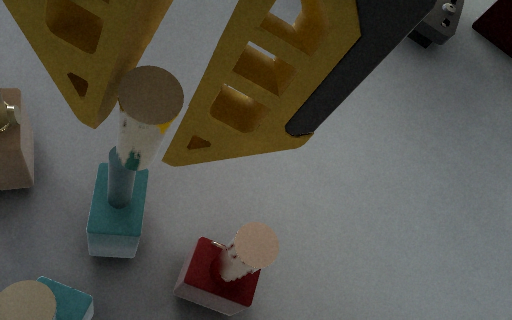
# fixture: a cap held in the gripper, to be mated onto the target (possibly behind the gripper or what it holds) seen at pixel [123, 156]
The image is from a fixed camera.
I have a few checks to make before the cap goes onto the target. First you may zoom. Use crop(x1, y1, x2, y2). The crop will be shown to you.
crop(60, 60, 190, 190)
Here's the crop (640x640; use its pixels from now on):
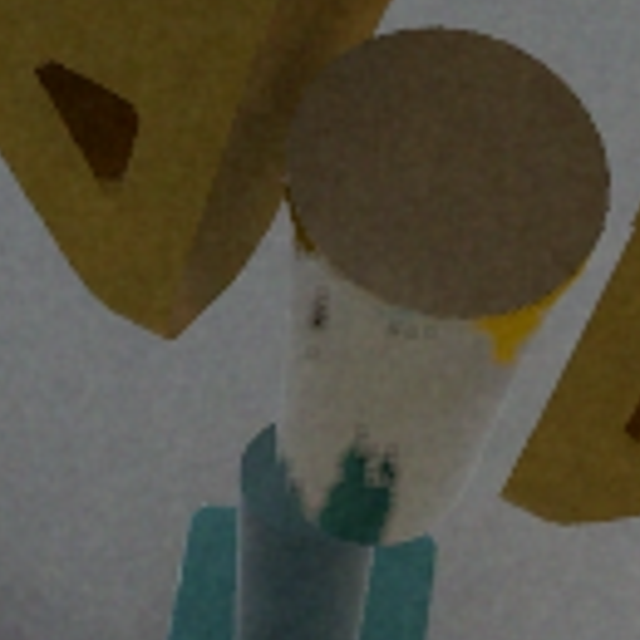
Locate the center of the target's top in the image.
(312, 475)
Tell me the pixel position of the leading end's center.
(375, 454)
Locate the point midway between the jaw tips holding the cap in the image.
(354, 398)
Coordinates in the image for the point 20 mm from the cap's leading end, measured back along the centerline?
(403, 352)
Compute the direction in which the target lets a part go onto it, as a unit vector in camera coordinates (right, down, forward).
[-0.32, 0.44, 0.84]
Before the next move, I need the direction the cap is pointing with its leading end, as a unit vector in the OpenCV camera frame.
[-0.35, 0.28, 0.90]
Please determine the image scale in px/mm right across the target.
15.7
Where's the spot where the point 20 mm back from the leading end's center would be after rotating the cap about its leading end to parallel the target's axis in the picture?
(399, 297)
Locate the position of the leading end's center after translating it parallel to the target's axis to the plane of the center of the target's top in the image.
(372, 474)
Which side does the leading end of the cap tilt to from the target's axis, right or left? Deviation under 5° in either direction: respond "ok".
ok
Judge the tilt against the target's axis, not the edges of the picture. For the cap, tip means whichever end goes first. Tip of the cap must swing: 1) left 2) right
2
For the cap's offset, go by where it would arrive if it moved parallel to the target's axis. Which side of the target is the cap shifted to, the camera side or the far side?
The far side, 0.6 mm.
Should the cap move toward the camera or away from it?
toward
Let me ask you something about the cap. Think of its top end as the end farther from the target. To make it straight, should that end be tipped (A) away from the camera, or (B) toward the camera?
A
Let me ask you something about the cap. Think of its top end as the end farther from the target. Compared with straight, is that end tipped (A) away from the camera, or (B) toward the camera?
B
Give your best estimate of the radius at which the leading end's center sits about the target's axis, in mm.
3.8
